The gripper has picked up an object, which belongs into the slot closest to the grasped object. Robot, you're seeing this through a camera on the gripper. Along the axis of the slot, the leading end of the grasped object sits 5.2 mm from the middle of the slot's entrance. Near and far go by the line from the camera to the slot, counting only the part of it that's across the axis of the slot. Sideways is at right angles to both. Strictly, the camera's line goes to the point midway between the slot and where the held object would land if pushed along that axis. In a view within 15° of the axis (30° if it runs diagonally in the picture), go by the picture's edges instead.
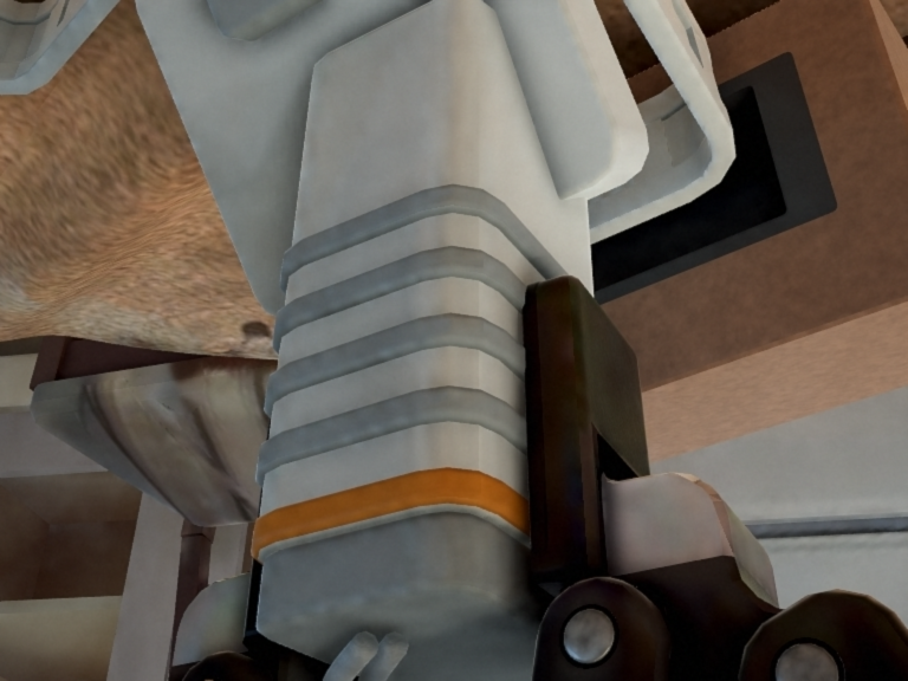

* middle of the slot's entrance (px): (591, 226)
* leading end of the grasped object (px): (566, 203)
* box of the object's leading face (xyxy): [438, 93, 720, 308]
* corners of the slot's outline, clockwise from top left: (435, 236), (752, 83), (787, 213), (449, 351)
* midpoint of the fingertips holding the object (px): (452, 353)
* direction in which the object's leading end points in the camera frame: [0.53, 0.46, 0.71]
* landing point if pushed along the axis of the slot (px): (579, 212)
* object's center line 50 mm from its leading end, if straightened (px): (415, 97)
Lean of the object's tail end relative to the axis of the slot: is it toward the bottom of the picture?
no
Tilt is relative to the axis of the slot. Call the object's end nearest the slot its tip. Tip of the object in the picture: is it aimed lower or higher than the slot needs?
lower
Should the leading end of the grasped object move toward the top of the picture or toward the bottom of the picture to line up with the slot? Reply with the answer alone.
down
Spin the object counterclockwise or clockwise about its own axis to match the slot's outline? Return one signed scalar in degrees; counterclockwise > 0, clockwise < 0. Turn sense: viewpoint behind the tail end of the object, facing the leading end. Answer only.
-4
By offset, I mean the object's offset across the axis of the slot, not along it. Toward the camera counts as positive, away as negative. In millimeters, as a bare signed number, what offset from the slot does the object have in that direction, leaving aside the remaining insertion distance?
-4.5
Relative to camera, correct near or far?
Near
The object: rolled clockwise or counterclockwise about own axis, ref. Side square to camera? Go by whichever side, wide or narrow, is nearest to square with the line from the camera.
clockwise
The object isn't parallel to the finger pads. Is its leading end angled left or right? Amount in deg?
right, 2 degrees
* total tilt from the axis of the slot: 12 degrees
